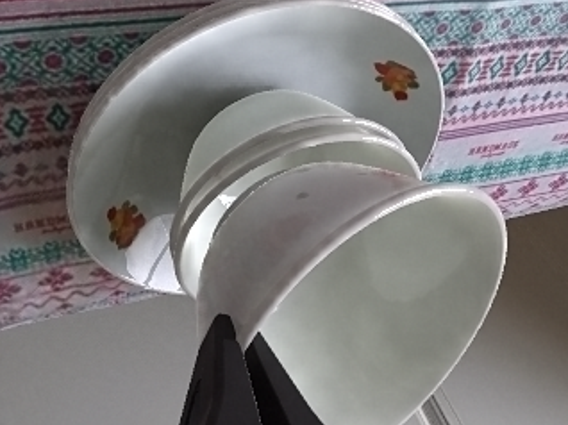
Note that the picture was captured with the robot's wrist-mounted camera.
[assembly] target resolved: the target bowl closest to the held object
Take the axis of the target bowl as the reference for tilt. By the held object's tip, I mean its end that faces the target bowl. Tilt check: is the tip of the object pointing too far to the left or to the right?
left

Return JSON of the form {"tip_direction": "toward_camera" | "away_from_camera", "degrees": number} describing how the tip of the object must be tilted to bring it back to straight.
{"tip_direction": "toward_camera", "degrees": 4.5}

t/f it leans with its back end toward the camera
true

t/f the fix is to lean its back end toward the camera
false

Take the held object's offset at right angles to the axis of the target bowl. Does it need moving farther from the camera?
Yes.

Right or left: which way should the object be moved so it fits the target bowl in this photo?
right
